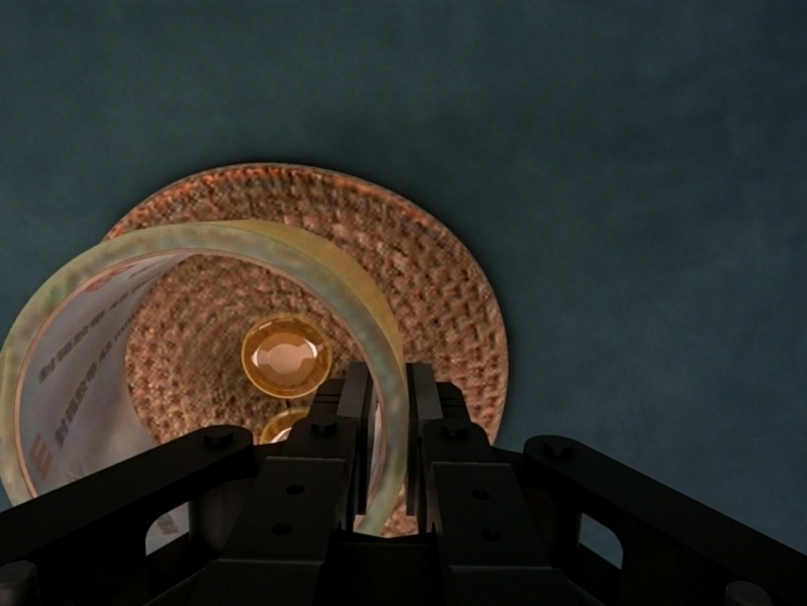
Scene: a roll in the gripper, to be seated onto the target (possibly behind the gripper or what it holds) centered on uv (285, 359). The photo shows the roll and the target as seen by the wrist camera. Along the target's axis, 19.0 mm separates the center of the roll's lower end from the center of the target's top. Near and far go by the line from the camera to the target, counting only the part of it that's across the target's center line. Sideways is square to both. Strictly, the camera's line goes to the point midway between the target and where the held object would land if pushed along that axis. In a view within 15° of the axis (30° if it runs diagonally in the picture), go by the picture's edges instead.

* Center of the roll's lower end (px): [255, 369]
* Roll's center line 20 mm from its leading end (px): [239, 389]
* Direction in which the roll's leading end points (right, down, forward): [-0.02, -0.15, 0.99]
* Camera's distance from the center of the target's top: 20.6 cm
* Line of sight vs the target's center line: 21°
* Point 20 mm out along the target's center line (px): [275, 382]
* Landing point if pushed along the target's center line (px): [266, 349]
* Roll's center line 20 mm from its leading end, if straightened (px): [241, 396]
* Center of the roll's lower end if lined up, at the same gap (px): [276, 381]

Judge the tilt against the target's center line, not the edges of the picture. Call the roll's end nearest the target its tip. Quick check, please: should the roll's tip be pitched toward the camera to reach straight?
Yes

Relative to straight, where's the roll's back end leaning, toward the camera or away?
It's leaning toward the camera.

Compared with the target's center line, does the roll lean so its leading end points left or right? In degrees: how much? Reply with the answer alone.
4° right

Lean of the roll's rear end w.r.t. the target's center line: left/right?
Left

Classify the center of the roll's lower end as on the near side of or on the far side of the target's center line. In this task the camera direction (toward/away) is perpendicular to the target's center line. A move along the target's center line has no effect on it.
Near side

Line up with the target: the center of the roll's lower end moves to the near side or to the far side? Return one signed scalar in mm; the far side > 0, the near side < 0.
0.6

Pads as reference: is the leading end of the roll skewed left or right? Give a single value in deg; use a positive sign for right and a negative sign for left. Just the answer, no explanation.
-1

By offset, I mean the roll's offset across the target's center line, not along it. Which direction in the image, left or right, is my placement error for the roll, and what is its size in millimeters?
Left, 7.0 mm

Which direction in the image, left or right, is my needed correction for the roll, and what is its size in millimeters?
Right, 7.0 mm
